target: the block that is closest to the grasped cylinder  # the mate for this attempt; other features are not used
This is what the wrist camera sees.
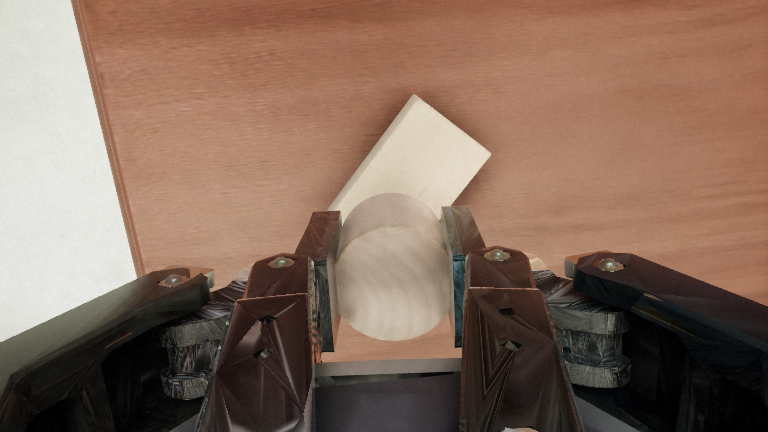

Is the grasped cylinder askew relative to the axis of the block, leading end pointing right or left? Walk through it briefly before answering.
Leading end at [391, 242]
20 mm back along its center line: [392, 269]
If it were straight, that would be at [398, 270]
The difference has a component of 5.7 px left
At about 4.11 px/mm, that's 5.7 / 4.11 = 1.4 mm
Its back end leans asin(1.4 / 20) = 4° that way, so its leading end points right
Answer: right
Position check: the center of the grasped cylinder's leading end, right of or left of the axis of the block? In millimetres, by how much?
left, 4.2 mm
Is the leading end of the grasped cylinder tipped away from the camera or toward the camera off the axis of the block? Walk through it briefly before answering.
Leading end at [391, 242]
20 mm back along its center line: [392, 269]
If it were straight, that would be at [398, 270]
The difference has a component of 2.0 px toward the camera
At about 3.79 px/mm, that's 2.0 / 3.79 = 0.5 mm
Its back end leans asin(0.5 / 20) = 1° that way, so its leading end points away from the camera
Answer: away
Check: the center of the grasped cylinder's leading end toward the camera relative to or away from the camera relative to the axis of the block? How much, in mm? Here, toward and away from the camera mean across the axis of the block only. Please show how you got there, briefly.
Leading end at [391, 242], block at [396, 204]
Gap along the axis ≈ 22.1 mm
Pushed straight on, it lands at [386, 217]
Its miss has a component of 10.5 px away from the camera
Scale that way ≈ 3.05 px/mm
Offset = 10.5 / 3.05 = 3.4 mm
Answer: away, 3.4 mm
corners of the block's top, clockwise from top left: [418, 97], [493, 154], [376, 300], [302, 252]
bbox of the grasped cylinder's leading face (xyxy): [339, 192, 443, 289]
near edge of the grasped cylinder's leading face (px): [378, 193]
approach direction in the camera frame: [-0.07, -0.30, 0.95]
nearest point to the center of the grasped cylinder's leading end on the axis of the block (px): [403, 226]
